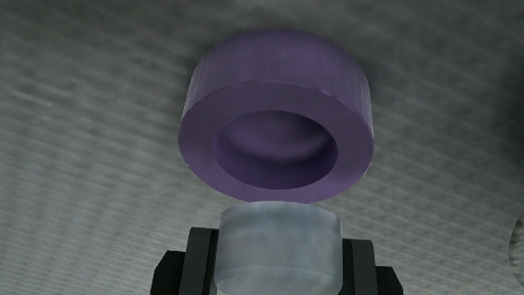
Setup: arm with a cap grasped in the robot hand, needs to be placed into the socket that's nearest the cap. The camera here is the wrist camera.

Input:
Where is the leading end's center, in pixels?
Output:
(279, 224)
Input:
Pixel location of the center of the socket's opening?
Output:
(274, 153)
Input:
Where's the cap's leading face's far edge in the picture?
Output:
(277, 242)
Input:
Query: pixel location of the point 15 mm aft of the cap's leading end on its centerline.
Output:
(277, 283)
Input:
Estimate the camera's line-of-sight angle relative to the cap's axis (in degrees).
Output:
71°
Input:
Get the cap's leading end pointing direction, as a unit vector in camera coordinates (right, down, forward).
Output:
[0.06, -0.88, 0.47]
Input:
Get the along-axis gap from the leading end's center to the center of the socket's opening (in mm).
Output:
21.3 mm
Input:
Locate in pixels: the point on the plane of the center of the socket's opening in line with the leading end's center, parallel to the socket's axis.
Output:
(283, 158)
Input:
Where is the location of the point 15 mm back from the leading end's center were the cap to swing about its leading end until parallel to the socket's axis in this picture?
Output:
(276, 279)
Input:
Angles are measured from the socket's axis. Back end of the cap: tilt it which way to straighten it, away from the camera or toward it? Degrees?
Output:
Toward the camera, 11°
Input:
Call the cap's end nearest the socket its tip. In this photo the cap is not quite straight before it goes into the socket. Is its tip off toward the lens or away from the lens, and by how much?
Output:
Toward the lens, 11°
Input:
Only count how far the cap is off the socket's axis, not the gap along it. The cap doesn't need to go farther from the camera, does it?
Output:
No, it doesn't.
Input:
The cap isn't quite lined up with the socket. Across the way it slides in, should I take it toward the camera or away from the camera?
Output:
toward
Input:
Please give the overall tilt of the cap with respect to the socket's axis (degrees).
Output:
11°
